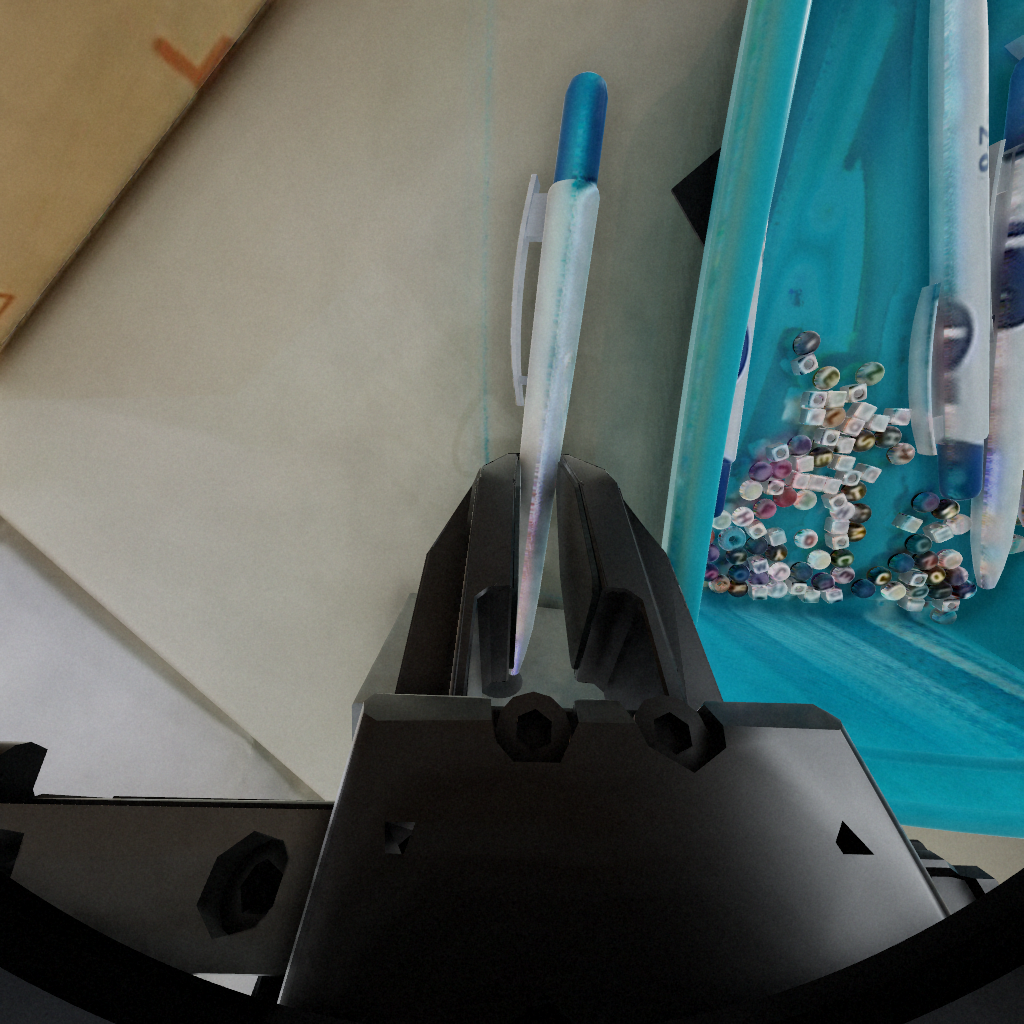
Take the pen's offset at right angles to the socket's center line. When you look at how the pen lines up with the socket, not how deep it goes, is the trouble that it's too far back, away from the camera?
Yes
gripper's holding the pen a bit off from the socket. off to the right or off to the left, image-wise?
to the right
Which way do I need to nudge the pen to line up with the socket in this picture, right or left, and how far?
Left, 4 mm
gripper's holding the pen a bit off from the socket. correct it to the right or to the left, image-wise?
to the left
